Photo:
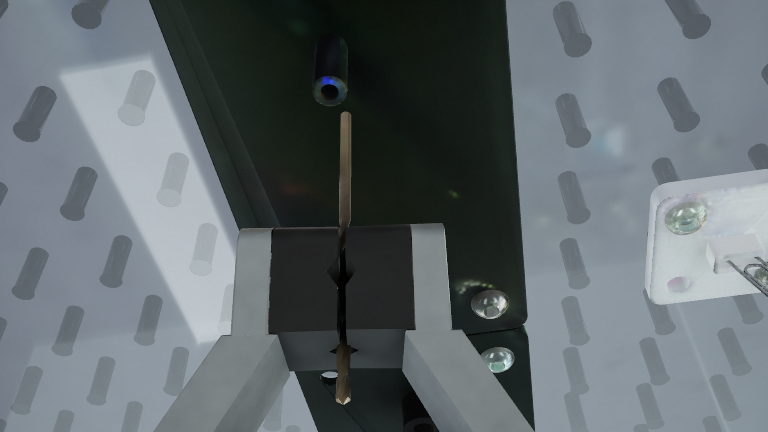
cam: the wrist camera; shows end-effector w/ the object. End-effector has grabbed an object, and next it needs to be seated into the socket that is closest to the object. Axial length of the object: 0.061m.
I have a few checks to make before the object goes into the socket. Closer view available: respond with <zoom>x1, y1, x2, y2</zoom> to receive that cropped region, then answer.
<zoom>220, 10, 430, 220</zoom>
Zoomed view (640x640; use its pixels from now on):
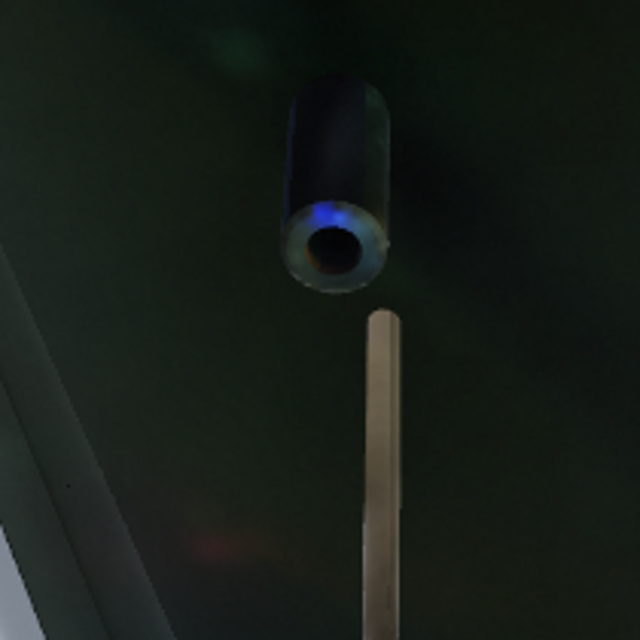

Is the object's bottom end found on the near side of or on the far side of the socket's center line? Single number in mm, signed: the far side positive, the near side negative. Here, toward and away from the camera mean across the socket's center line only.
0

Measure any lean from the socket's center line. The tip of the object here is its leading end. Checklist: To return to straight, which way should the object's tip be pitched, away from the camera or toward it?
The tip should be pitched 4° away from the camera.

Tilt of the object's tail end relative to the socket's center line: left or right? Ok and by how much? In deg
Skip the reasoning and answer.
0 degrees

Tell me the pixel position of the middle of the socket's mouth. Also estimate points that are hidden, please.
(333,251)

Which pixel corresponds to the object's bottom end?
(383,319)

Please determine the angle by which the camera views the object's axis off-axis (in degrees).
39 degrees

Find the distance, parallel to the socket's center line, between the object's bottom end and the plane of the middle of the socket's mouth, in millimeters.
7 mm

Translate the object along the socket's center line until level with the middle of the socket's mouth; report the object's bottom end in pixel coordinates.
(384,255)

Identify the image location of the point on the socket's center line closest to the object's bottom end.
(331,315)

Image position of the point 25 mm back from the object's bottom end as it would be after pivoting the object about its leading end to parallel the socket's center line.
(380,586)
